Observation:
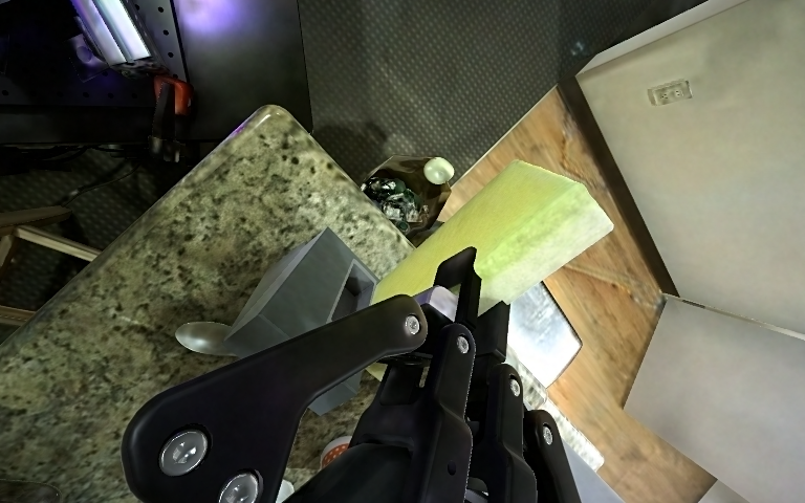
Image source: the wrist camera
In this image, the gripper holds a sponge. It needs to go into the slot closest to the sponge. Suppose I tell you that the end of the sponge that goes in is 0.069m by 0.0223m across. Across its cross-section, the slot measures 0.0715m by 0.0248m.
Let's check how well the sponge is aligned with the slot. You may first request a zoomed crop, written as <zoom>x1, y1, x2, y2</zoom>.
<zoom>200, 83, 620, 503</zoom>
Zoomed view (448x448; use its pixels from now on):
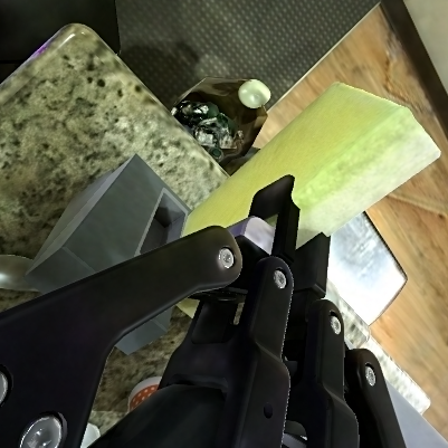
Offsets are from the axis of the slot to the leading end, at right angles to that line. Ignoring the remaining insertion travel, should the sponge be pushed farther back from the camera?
Yes.
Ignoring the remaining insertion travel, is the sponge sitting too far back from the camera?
No.
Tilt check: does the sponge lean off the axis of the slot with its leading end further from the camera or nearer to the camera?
Further
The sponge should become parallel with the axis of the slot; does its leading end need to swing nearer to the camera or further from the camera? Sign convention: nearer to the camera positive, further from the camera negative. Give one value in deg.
3
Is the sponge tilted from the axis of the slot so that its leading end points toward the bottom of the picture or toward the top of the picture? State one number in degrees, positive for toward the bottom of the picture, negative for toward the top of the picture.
6
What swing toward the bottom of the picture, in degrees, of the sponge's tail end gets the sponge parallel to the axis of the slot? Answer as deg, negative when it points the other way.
6
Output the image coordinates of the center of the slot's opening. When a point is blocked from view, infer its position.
(166,229)
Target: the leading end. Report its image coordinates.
(191,262)
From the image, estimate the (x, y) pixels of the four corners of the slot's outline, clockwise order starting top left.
(164,191), (185,213), (169,281), (138,253)
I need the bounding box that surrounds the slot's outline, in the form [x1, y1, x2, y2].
[138, 191, 185, 281]
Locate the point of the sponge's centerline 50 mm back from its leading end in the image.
(260,205)
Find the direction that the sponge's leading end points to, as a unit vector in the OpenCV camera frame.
[-0.69, 0.64, 0.33]
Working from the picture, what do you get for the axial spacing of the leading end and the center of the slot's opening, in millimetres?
20 mm
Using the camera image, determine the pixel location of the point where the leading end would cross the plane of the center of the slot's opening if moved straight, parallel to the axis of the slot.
(165,279)
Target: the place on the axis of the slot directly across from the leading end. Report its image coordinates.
(188,214)
